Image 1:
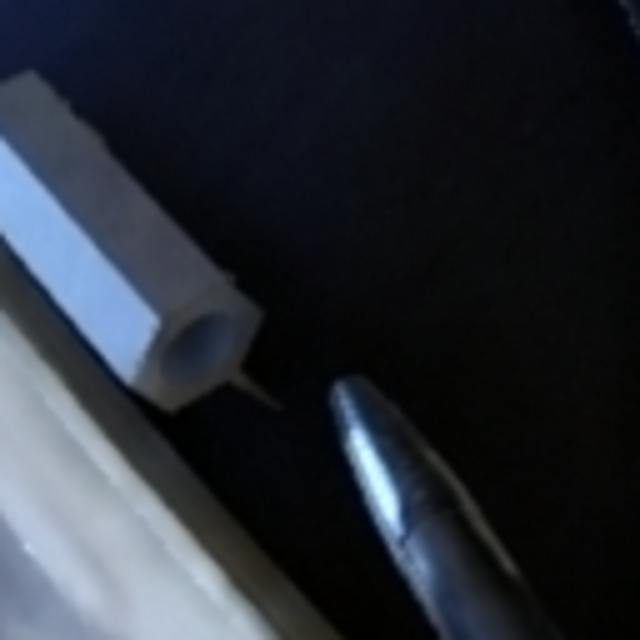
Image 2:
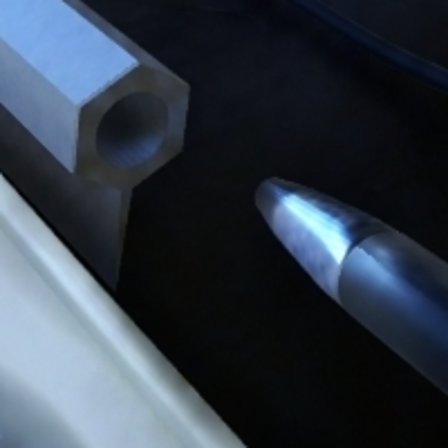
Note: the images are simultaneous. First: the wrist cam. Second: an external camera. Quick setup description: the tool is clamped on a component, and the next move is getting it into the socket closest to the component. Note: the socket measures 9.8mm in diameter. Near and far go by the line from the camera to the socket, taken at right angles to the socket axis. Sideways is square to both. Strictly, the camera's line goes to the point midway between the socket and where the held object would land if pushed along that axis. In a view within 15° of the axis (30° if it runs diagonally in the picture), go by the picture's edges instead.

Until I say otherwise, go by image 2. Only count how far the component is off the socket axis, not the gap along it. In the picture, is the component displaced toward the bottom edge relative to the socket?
No
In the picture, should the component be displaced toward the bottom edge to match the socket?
Yes
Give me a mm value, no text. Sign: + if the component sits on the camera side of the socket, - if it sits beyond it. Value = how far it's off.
-7.3
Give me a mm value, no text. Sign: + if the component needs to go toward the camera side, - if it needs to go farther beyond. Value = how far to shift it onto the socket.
7.3
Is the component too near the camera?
No
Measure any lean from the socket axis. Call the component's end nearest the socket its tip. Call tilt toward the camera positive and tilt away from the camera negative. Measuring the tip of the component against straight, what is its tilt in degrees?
-13°
